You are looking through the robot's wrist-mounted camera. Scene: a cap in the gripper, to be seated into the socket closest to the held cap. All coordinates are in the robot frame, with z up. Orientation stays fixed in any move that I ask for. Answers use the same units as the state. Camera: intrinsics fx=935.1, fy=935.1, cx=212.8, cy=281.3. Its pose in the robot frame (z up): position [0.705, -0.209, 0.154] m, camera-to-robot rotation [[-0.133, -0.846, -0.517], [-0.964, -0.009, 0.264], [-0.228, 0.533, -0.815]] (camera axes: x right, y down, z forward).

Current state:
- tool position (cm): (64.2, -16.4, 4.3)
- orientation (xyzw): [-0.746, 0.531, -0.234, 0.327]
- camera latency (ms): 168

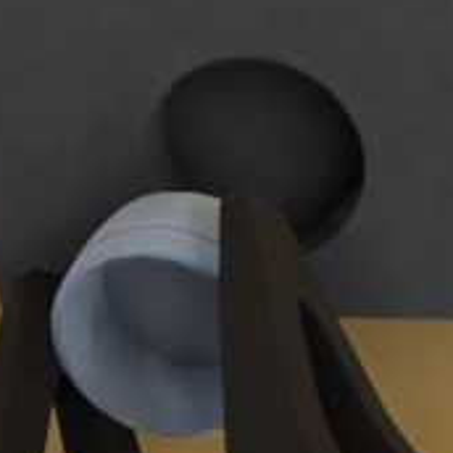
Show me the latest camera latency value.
168 ms

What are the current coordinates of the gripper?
(64.2, -16.4, 4.3)

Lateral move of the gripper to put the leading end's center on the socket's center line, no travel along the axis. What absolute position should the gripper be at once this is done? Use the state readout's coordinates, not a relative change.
(65.8, -17.3, 4.3)
